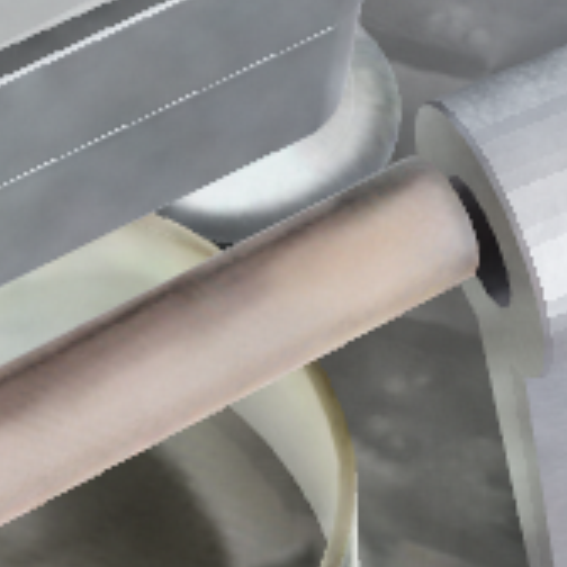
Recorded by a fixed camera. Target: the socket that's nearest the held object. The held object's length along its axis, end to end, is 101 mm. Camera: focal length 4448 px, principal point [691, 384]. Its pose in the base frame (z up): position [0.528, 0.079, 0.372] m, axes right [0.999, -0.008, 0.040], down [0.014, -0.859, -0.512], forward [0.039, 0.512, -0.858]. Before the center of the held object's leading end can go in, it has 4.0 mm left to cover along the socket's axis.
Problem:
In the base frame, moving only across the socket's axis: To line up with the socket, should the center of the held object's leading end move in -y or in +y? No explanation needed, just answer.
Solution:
+y
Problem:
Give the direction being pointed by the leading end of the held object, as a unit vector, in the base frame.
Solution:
[0.80, 0.59, -0.10]
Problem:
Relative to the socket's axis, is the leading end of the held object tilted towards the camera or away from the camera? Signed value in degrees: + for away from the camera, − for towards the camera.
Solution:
9
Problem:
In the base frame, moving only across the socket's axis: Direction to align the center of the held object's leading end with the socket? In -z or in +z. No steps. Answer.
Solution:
-z
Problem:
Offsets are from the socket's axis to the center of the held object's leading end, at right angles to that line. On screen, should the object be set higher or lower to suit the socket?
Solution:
lower
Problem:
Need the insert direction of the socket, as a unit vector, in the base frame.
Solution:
[0.89, 0.46, 0.00]
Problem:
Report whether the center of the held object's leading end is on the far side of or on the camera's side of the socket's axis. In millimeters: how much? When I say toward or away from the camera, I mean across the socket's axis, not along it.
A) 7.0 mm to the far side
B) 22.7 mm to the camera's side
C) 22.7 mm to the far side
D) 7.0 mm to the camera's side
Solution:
D
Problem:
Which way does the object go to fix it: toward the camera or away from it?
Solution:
Away from the camera, 7.0 mm.
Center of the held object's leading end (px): [439, 216]
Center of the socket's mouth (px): [479, 242]
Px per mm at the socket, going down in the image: 12.0
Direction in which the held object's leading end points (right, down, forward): [0.79, -0.44, 0.42]
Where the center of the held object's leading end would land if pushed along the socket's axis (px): [483, 198]
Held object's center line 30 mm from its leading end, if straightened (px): [101, 355]
